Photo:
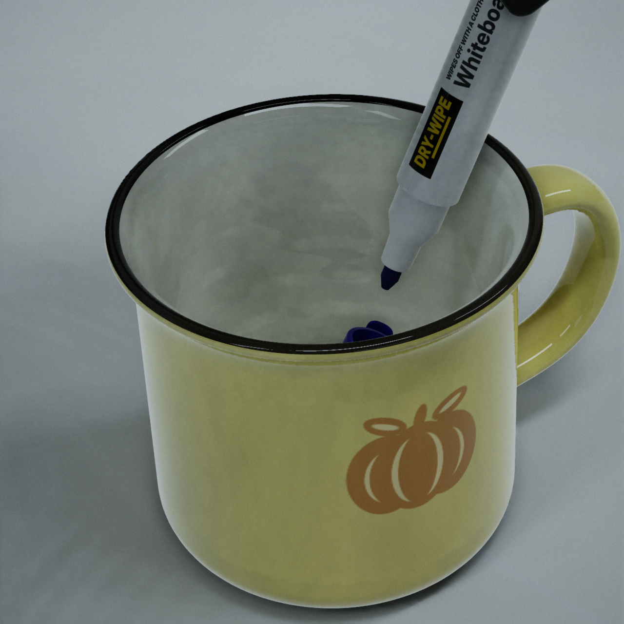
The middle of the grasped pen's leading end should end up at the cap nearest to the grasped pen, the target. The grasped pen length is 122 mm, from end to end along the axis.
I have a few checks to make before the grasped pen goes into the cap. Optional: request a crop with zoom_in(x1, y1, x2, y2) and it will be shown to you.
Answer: zoom_in(220, 150, 460, 390)
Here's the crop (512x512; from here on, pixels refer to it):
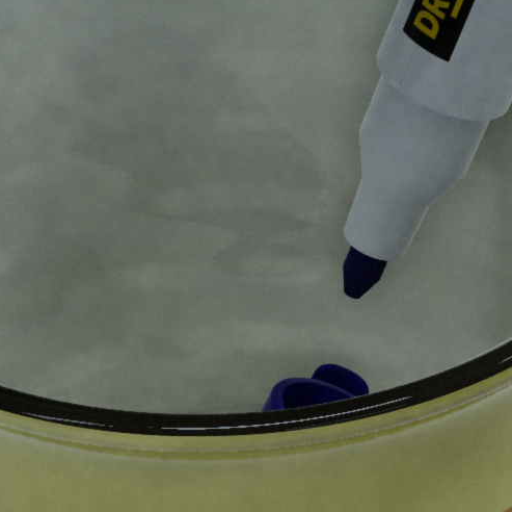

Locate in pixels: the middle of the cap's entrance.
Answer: (335, 419)

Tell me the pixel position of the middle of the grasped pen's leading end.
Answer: (350, 297)

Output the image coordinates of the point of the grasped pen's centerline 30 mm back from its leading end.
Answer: (447, 68)

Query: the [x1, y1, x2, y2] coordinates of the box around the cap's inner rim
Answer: [282, 382, 388, 456]

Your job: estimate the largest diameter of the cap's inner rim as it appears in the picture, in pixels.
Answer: 118 px

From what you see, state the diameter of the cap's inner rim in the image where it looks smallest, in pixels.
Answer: 52 px

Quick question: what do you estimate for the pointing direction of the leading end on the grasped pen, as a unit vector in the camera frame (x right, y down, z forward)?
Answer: [-0.32, 0.80, 0.50]

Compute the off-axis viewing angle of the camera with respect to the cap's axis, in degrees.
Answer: 64 degrees

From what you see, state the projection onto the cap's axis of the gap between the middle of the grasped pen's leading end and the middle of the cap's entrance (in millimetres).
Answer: 13.1 mm

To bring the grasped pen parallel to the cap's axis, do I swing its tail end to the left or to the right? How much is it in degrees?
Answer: right, 5 degrees

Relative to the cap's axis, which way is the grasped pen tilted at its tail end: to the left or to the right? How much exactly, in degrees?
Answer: left, 5 degrees

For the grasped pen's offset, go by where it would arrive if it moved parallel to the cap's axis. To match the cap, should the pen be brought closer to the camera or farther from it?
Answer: Closer

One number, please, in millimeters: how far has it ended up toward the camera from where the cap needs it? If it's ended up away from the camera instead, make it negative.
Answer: -1.8 mm

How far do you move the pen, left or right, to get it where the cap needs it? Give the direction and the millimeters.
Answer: 5.1 mm right

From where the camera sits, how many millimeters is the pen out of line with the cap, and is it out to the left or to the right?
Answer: 5.1 mm, to the left

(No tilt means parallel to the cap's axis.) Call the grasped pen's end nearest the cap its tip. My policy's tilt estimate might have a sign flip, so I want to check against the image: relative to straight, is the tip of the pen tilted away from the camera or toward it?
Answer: The tip is tilted away from the camera.
